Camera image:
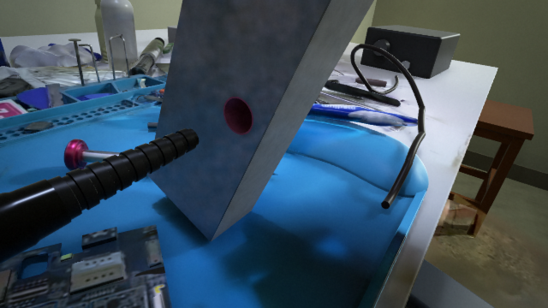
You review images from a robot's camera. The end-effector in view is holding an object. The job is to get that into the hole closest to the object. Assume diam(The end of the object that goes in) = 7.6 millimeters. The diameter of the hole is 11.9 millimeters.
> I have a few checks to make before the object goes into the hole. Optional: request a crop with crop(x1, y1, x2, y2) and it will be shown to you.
crop(140, 50, 310, 220)
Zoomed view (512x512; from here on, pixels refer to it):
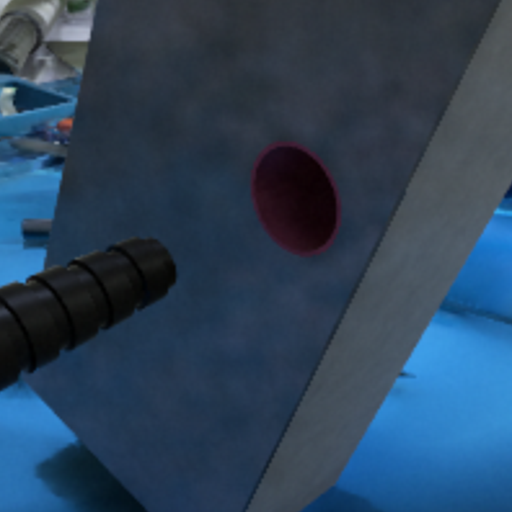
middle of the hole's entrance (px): (294, 199)
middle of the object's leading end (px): (160, 261)
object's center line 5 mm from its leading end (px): (117, 282)
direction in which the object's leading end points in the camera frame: [0.63, -0.42, 0.65]
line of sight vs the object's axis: 60°
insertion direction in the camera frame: [0.57, -0.35, 0.74]
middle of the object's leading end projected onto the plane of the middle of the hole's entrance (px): (289, 210)
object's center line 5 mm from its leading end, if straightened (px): (118, 278)
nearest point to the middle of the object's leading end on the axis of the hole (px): (164, 249)
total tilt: 7°
